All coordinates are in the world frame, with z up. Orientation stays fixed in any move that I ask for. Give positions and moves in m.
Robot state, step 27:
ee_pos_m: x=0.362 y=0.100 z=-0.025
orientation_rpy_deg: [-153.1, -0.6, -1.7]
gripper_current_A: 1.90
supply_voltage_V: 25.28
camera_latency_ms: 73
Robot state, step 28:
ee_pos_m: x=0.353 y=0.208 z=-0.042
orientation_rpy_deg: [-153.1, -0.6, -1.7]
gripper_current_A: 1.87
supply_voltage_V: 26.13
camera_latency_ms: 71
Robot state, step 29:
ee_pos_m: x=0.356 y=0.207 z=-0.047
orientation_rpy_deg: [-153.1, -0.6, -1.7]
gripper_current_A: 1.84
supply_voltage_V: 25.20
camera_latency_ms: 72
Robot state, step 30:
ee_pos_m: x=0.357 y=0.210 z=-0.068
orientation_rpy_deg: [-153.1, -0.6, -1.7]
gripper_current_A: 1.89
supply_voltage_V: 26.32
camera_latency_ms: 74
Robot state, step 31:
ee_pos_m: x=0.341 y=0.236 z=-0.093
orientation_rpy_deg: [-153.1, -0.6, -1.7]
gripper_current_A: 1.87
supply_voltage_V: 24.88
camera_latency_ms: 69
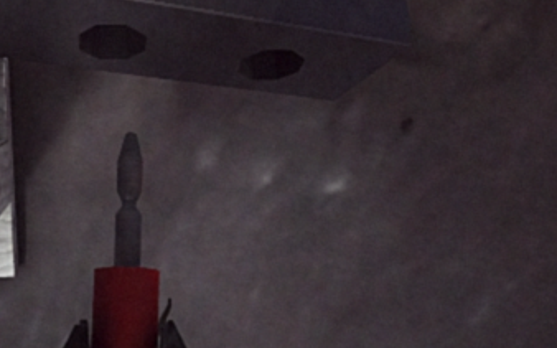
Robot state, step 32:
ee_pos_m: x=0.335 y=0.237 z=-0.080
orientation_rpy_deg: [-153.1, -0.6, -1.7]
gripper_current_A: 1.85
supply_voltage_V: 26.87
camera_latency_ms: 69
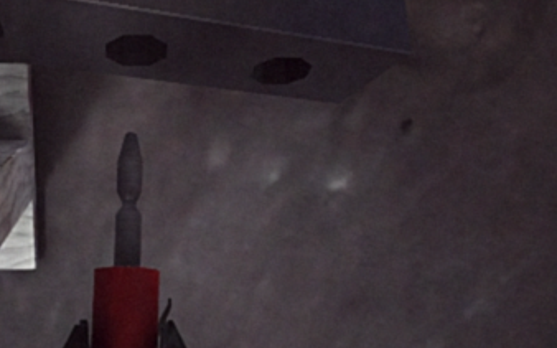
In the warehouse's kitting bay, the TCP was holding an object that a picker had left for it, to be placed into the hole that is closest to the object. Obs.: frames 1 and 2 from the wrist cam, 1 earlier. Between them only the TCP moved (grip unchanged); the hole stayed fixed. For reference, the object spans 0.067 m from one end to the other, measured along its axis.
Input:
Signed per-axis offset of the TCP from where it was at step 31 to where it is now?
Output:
x=-0.006 y=0.001 z=0.013
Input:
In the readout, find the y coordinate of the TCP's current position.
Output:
0.237
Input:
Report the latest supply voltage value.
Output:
26.87 V
